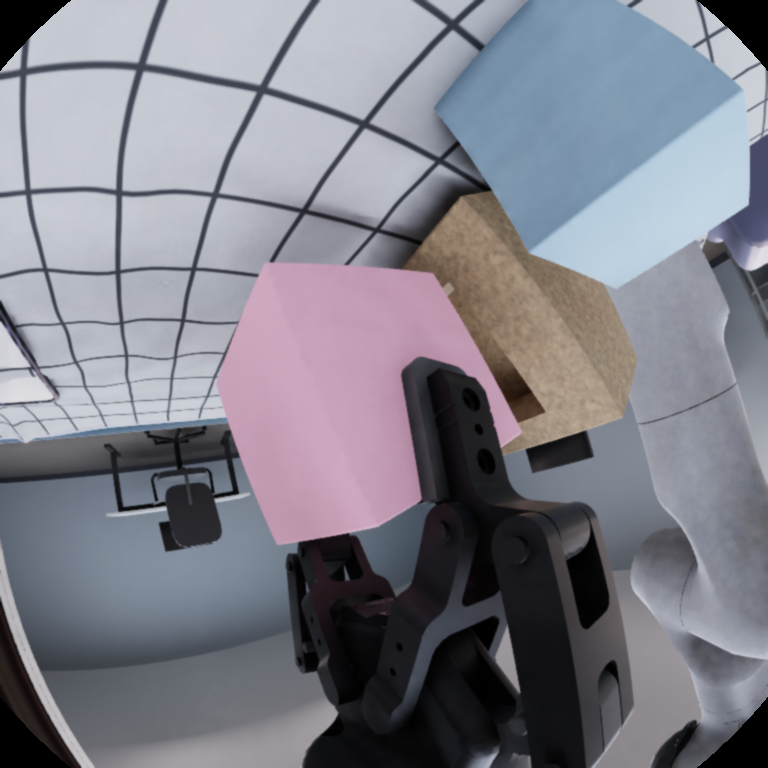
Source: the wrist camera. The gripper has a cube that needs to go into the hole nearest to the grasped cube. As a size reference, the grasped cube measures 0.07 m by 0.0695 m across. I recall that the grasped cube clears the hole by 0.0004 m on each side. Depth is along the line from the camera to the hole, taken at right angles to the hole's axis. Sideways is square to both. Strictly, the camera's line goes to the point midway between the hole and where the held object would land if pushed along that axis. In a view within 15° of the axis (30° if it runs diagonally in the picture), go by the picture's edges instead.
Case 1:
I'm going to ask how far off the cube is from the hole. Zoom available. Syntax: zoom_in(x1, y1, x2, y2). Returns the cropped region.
zoom_in(110, 110, 580, 580)
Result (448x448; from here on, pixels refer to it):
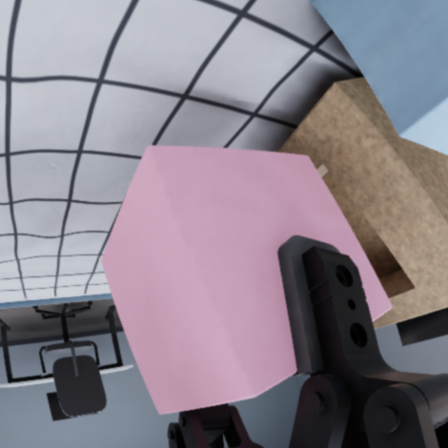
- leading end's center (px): (294, 266)
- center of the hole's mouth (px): (326, 255)
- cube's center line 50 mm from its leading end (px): (200, 292)
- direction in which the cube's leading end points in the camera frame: [0.72, -0.17, 0.68]
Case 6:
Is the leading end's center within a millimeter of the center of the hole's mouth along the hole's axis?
no
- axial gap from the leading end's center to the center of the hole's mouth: 27.5 mm
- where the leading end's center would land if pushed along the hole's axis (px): (327, 237)
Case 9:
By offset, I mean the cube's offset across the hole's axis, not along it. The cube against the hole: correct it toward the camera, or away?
away
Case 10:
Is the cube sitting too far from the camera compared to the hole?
No
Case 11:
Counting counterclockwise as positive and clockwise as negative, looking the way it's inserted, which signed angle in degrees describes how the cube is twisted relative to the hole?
2°
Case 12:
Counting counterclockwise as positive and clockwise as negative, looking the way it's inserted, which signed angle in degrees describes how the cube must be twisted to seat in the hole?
-2°
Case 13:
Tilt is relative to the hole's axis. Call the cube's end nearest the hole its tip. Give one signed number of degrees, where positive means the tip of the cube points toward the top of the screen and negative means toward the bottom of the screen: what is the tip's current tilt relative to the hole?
-16
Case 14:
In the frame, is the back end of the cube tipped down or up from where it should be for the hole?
up
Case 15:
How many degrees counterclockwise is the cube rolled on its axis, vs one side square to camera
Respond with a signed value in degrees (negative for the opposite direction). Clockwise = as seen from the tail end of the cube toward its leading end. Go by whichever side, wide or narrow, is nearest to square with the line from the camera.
15
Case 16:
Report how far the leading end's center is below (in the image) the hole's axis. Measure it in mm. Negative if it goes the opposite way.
-6.3
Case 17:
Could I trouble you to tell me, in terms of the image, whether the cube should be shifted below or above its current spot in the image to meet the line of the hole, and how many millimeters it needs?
Below, 6.3 mm
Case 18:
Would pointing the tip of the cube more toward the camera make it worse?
No
